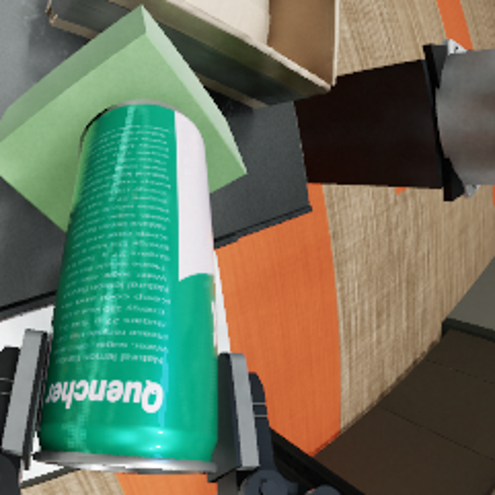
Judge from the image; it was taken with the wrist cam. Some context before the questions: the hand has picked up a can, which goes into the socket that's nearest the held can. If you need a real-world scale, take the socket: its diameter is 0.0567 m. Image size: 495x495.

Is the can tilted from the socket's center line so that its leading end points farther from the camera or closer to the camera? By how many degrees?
Closer, 11°
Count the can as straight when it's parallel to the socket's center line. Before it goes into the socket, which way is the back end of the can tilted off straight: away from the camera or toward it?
The back end is tilted 11° away from the camera.
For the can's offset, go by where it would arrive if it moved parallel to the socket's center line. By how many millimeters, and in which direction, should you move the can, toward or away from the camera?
14 mm away from the camera
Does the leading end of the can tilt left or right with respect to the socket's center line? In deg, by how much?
Right, 4°
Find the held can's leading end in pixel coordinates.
(144, 140)
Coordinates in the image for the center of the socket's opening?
(136, 154)
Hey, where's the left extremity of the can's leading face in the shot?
(91, 140)
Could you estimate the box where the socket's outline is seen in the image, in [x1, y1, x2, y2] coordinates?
[78, 101, 194, 199]
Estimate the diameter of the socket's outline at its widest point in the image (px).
117 px
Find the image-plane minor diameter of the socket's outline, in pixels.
98 px
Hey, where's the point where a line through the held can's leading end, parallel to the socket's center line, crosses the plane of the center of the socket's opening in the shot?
(143, 128)
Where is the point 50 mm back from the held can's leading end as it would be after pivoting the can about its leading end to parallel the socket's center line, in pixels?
(148, 214)
